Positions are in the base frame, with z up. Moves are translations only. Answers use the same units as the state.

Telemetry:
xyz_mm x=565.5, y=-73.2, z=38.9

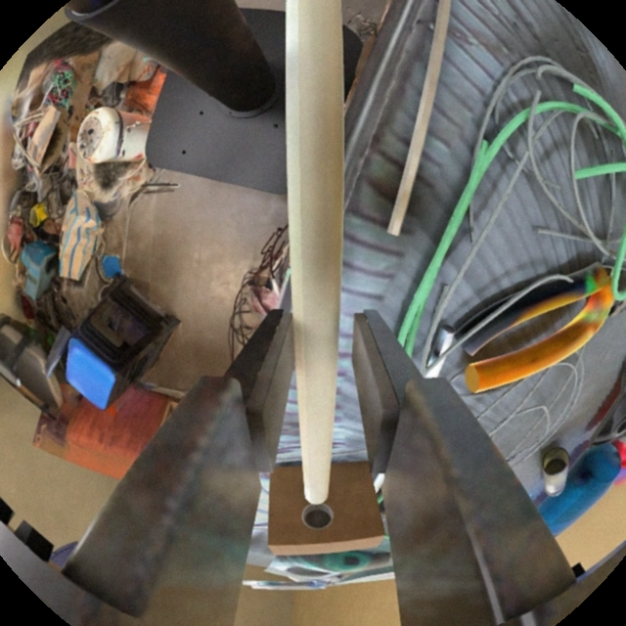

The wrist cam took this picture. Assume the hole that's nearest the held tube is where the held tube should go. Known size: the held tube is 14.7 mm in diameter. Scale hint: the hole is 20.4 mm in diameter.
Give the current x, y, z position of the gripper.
x=565.5, y=-73.2, z=38.9

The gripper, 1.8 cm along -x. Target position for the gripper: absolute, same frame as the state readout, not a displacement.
x=547.5, y=-73.2, z=38.9
